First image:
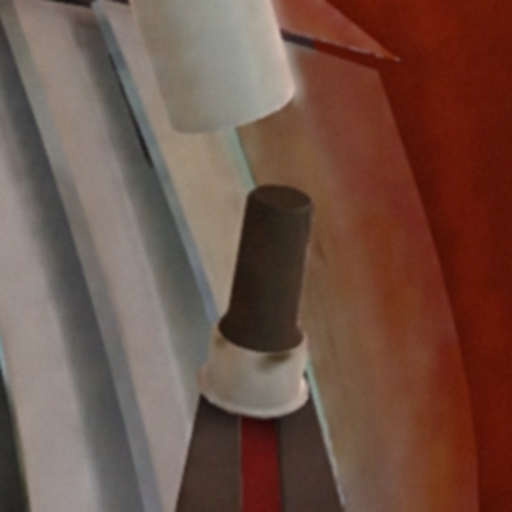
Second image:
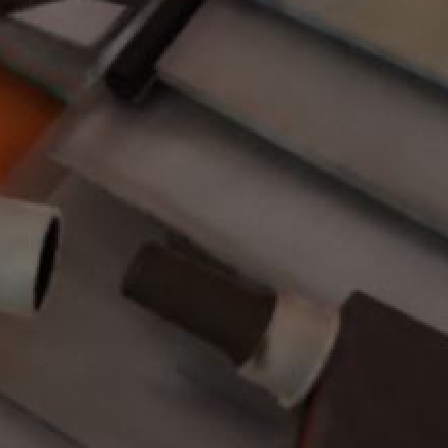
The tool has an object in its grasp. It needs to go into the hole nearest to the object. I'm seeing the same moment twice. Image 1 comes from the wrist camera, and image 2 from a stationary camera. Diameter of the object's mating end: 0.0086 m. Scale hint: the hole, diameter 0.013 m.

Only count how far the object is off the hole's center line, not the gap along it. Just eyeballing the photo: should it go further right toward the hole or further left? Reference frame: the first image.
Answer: It should go further left.

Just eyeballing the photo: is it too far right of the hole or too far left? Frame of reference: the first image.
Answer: It's too far right.

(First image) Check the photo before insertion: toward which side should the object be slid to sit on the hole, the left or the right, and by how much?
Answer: The left, 2.5 mm

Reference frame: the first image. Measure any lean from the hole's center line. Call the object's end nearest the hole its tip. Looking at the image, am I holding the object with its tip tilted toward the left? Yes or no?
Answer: No

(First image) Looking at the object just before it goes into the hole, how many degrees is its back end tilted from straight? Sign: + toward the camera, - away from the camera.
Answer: -5°

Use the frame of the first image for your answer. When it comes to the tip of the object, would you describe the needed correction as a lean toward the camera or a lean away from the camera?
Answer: Away
